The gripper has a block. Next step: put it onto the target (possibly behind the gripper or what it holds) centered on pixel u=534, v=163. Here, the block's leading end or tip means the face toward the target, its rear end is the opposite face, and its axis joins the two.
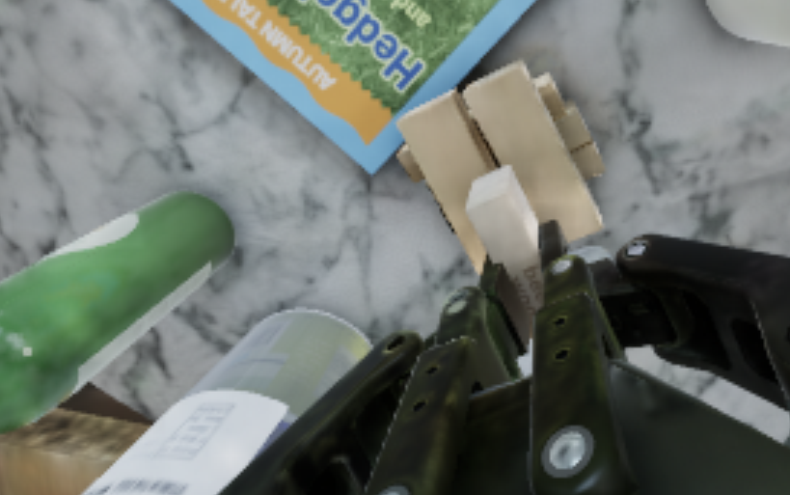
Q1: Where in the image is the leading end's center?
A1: (533, 257)

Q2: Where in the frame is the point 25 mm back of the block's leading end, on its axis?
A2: (534, 298)

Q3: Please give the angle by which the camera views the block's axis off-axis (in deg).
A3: 29.7 degrees

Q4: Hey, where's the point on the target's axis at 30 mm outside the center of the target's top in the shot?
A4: (534, 197)

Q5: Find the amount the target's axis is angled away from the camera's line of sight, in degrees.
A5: 21.2 degrees

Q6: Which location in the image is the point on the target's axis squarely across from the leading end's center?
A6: (534, 180)

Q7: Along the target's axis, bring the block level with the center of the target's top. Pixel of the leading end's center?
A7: (533, 234)

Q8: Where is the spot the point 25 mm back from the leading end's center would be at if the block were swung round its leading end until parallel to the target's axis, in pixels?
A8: (532, 302)

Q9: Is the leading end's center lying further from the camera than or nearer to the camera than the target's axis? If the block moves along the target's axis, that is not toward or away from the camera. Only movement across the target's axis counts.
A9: further

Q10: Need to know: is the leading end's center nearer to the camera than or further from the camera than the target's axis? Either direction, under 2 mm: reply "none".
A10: further

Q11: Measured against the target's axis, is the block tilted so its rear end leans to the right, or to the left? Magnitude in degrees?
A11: right, 1.3 degrees

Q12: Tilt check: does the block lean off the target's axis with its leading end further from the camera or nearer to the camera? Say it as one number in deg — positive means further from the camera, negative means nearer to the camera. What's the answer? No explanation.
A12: 3.3
